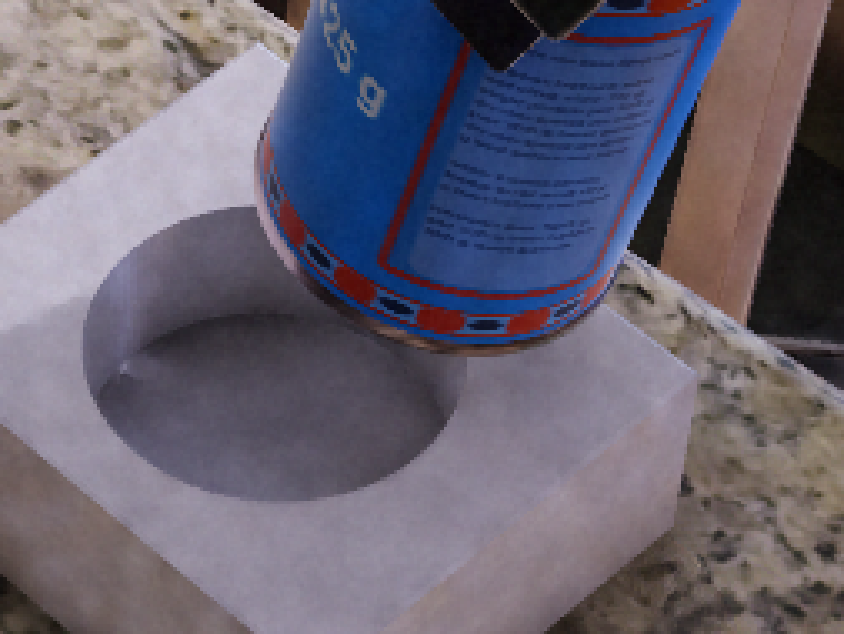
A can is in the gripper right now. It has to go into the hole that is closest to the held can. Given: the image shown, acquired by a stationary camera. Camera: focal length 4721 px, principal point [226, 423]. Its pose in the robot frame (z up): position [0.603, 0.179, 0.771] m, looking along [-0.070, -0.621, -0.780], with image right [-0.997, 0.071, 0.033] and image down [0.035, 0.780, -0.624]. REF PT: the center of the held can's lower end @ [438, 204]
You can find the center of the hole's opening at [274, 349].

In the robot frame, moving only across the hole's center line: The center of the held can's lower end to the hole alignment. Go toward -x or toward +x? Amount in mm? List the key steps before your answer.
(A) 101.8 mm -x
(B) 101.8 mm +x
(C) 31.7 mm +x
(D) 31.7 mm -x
Move to the right ≈ -29.8 mm, along [-0.99, 0.15, 0.00]
Move away from the viewer ≈ -14.9 mm, along [-0.15, -0.99, 0.00]
x: -29.8 × -0.99 + -14.9 × -0.15 = 31.7 mm
=> C

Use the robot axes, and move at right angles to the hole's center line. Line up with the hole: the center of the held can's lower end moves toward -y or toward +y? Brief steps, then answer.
Move to the right ≈ -29.8 mm, along [-0.99, 0.15, 0.00]
Move away from the viewer ≈ -14.9 mm, along [-0.15, -0.99, 0.00]
y: -29.8 × 0.15 + -14.9 × -0.99 = 10.3 mm
=> +y

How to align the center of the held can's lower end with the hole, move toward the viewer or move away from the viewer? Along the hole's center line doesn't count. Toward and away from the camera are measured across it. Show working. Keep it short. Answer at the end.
Lower end at [438, 204], hole at [274, 349]
Gap along the axis ≈ 30.3 mm
Pushed straight in, it lands at [428, 304]
Its miss has a component of 57.3 px away from the viewer
Scale that way ≈ 3.85 px/mm
Offset = 57.3 / 3.85 = 14.9 mm
=> Toward

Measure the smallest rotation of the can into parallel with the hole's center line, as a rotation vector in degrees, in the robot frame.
[2, 11, 0]

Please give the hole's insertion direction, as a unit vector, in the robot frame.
[0.00, 0.00, -1.00]

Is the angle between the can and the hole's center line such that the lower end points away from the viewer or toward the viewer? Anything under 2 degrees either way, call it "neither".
neither

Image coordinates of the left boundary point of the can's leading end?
[252, 165]

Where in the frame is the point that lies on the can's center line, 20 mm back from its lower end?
[465, 139]

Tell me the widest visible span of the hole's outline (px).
385

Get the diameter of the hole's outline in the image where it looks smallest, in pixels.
296

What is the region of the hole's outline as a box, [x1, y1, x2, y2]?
[81, 204, 466, 502]

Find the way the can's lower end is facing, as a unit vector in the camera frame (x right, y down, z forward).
[-0.22, 0.59, 0.78]
